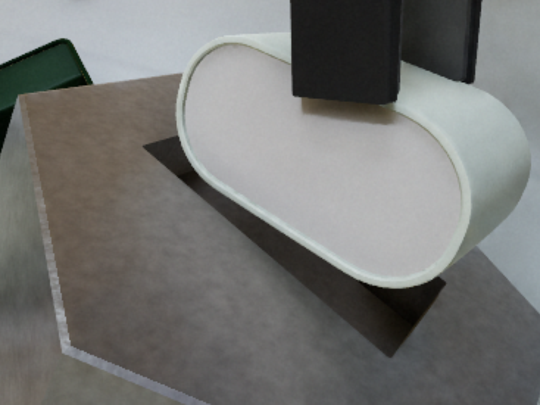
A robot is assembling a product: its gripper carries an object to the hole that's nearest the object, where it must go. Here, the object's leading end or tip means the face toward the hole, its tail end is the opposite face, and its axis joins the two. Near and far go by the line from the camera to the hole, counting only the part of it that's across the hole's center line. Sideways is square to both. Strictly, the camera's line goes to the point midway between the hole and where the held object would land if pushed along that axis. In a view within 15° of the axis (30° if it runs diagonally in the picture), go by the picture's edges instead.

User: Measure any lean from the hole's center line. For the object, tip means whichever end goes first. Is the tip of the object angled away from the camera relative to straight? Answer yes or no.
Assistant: no
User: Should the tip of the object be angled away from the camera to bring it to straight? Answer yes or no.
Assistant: yes
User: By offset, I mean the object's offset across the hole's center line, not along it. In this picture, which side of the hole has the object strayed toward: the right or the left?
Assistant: It has strayed toward the right.
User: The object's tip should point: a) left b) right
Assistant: a
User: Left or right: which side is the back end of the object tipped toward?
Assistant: Left
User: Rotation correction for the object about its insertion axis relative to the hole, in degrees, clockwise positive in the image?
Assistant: -5.1
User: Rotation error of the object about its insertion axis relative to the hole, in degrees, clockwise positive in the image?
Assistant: +5.1
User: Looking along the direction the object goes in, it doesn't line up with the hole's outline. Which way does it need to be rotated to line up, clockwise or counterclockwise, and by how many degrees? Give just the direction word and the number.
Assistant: counterclockwise 5.1
